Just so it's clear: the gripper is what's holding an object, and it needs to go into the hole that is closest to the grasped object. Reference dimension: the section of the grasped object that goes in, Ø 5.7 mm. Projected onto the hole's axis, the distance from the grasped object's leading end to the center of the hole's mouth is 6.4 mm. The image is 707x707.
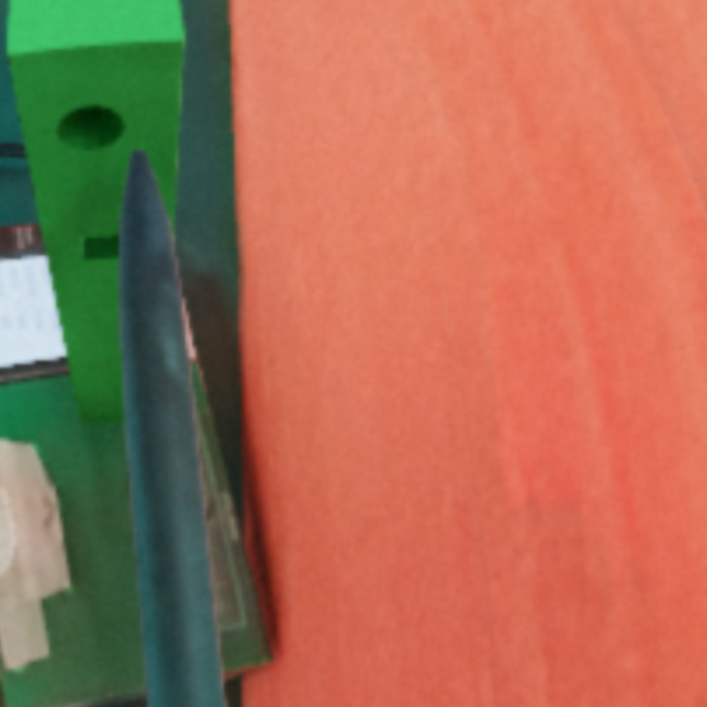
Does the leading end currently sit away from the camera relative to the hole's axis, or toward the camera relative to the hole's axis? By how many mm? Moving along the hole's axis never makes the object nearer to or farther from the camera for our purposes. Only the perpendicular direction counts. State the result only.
Toward, 0.8 mm

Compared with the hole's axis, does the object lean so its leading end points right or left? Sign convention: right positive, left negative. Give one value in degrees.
1

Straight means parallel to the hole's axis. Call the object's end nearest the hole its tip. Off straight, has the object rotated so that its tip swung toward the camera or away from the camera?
Away from the camera

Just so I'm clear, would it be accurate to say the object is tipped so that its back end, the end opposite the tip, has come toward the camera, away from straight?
Yes
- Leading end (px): [138, 153]
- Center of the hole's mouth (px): [90, 128]
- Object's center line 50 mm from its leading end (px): [168, 512]
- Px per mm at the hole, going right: 8.2
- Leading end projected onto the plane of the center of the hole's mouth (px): [135, 120]
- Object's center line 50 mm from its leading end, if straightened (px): [173, 526]
